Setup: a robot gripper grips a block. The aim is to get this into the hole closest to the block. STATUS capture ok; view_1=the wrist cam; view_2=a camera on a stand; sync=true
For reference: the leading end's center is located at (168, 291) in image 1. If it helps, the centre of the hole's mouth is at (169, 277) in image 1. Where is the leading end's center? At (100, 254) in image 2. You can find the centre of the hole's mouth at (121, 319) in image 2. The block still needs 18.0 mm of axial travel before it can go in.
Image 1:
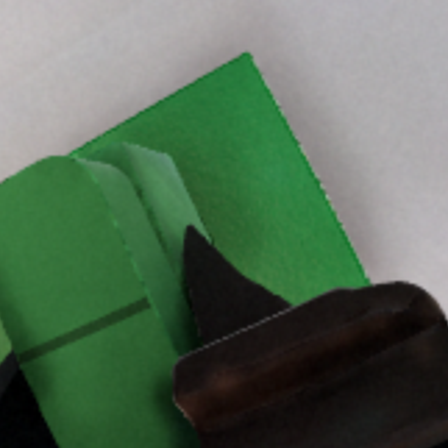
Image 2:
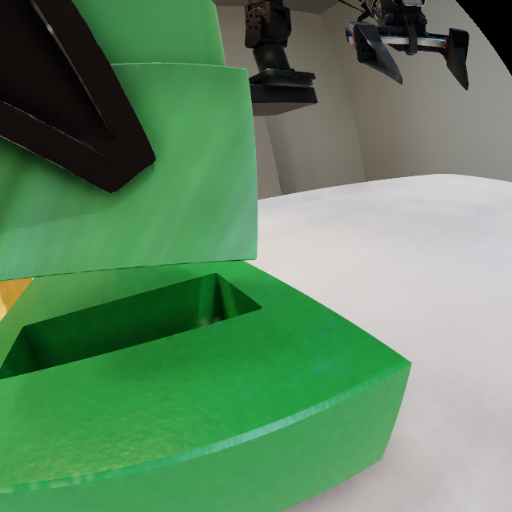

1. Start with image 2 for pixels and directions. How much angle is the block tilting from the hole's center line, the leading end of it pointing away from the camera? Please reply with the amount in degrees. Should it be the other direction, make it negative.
+1.2

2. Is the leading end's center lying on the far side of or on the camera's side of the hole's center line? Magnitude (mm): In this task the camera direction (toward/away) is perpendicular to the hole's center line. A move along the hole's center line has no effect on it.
3.3 mm to the camera's side

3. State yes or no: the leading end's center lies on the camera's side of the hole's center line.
Yes

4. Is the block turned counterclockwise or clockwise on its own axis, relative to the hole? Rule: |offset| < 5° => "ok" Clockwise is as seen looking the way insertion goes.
ok

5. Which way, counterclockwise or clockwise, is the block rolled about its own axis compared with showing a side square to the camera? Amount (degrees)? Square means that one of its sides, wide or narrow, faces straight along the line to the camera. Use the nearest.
2.4° clockwise

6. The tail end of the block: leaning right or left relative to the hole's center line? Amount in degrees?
10.7° right

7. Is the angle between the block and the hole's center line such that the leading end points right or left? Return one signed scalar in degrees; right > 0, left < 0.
-10.7
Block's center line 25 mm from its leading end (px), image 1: (138, 306)
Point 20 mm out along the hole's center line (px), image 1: (155, 299)
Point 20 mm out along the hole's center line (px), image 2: (99, 244)
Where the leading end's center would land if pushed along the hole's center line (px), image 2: (121, 324)
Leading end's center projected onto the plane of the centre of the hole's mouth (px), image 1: (180, 272)

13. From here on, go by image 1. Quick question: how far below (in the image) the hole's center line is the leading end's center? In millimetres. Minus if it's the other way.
-1.5

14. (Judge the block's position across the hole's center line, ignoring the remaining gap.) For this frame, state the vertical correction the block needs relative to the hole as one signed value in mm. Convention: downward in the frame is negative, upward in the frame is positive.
-1.5 mm

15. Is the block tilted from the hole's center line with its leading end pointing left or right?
Right
